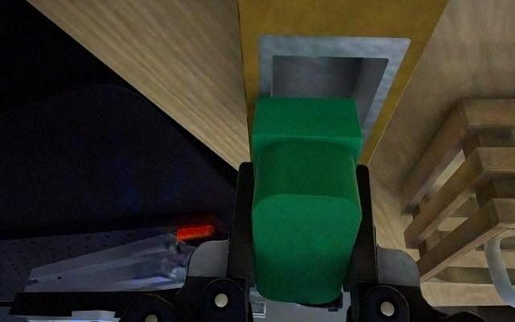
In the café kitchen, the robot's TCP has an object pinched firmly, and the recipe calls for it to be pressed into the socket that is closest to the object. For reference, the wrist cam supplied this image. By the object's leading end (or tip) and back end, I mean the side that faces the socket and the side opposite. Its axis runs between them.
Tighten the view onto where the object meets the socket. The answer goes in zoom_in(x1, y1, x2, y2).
zoom_in(160, 0, 480, 320)
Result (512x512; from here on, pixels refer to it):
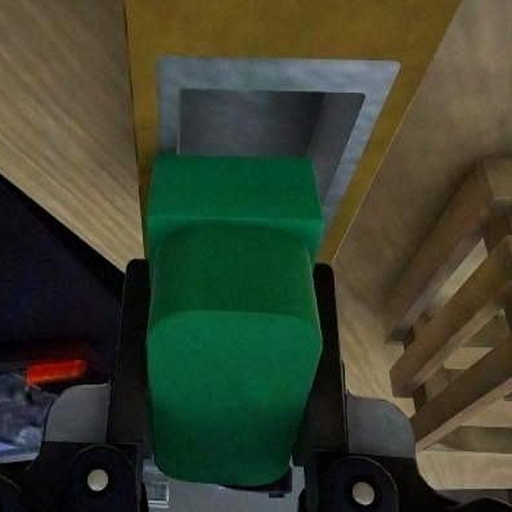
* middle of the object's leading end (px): (224, 267)
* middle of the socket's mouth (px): (250, 198)
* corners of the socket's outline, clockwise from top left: (177, 88), (367, 92), (297, 269), (175, 264)
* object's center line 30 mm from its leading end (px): (225, 375)
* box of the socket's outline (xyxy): [175, 88, 367, 269]
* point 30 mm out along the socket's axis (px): (253, 321)
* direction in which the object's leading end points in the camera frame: [0.08, -0.71, 0.70]
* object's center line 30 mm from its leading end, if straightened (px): (224, 392)
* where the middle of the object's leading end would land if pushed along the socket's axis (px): (224, 228)
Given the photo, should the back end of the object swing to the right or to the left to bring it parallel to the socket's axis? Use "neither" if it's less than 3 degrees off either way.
neither
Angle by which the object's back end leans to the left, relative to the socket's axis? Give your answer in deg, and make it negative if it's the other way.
-1
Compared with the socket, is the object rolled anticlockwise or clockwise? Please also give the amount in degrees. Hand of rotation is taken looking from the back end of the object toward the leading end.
anticlockwise, 1 degree
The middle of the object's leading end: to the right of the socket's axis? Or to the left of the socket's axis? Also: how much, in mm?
left, 6.0 mm
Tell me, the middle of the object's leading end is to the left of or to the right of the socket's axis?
left
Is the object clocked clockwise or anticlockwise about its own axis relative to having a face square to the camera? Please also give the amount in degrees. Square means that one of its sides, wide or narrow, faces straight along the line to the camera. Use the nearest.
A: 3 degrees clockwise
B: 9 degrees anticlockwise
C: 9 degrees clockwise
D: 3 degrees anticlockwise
A
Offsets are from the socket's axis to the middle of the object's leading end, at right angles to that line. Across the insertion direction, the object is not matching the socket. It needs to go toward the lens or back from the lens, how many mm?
Toward the lens, 12.2 mm.
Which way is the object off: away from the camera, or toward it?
away
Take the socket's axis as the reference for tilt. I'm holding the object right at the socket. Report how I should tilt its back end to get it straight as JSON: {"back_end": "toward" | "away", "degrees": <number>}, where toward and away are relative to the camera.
{"back_end": "away", "degrees": 15}
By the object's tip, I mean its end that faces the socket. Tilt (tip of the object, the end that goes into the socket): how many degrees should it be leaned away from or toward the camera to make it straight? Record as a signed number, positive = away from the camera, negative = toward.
-15°
